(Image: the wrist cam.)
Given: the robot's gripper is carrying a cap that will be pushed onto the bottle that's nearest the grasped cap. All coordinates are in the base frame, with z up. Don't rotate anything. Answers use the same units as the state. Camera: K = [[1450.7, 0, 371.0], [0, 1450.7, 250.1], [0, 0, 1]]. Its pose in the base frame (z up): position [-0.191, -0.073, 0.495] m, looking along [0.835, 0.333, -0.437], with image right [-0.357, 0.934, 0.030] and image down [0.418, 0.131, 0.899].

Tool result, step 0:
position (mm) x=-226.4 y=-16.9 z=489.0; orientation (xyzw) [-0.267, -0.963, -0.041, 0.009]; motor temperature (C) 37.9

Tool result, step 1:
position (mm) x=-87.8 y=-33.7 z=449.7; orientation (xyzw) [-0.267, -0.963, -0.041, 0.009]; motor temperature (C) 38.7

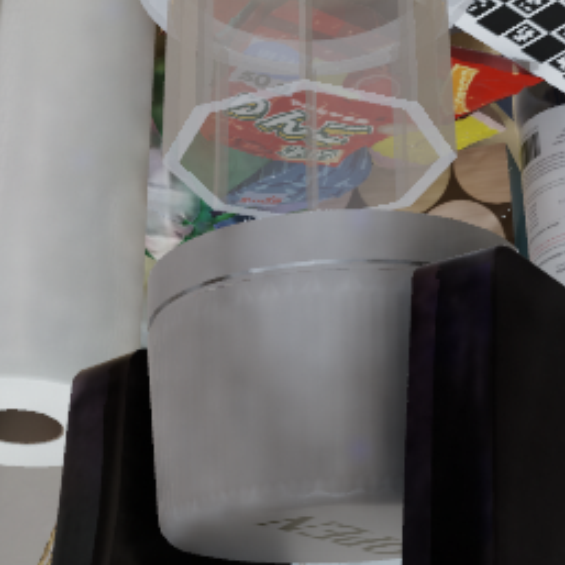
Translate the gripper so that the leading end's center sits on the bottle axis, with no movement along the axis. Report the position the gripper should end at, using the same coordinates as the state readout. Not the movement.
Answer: x=-84.9 y=-34.9 z=449.7
